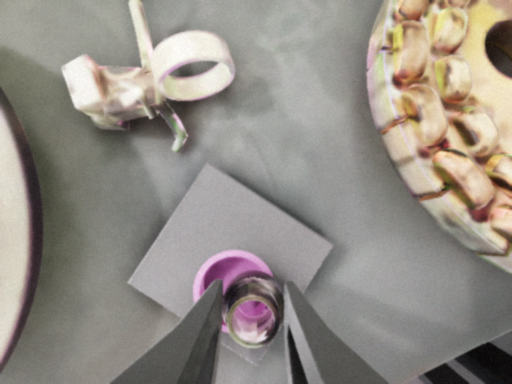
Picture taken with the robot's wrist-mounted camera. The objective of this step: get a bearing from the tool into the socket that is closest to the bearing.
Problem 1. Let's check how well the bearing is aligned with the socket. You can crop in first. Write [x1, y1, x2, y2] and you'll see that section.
[180, 210, 340, 370]
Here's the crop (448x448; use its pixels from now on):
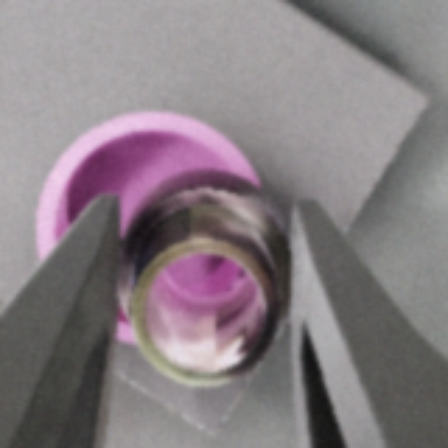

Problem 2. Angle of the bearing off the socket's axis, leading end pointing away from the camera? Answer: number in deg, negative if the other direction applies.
-1.4

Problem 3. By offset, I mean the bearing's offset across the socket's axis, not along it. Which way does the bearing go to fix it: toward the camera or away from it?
Toward the camera, 1.7 mm.

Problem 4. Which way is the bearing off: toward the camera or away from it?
Away from the camera, 1.7 mm.

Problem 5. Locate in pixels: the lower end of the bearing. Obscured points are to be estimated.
[205, 250]

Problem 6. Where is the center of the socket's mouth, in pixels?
[152, 228]

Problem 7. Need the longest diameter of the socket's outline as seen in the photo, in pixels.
198 px

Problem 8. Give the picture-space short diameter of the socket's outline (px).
194 px

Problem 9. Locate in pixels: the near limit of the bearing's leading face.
[209, 167]

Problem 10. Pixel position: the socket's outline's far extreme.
[147, 326]

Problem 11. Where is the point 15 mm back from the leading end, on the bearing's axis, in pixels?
[204, 297]

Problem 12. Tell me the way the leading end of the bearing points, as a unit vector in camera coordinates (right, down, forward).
[0.00, -0.01, 1.00]

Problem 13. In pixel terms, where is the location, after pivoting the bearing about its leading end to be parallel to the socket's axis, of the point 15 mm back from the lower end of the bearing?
[207, 294]

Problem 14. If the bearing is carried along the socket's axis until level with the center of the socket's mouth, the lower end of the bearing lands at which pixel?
[205, 241]

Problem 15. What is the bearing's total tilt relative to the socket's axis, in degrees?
1.9°
